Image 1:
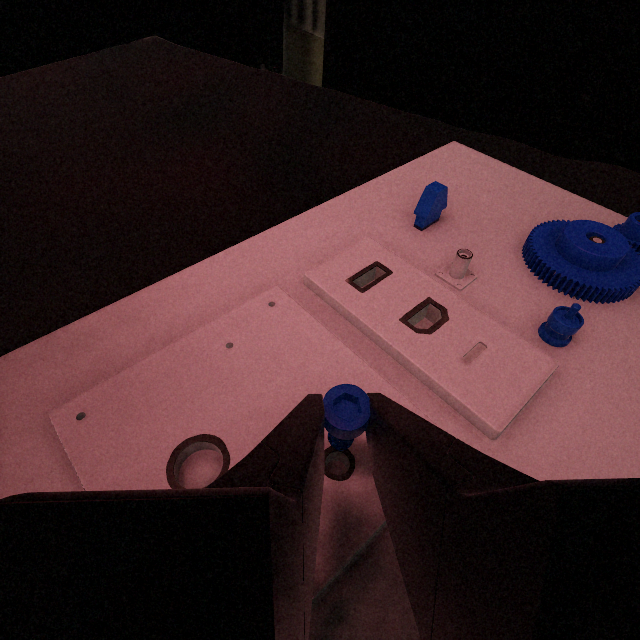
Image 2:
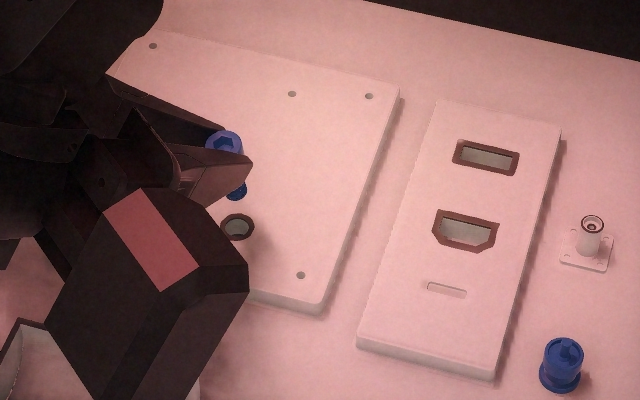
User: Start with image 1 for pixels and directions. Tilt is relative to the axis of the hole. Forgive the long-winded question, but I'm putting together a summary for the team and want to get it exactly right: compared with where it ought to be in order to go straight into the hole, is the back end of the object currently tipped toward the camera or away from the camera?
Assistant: Toward
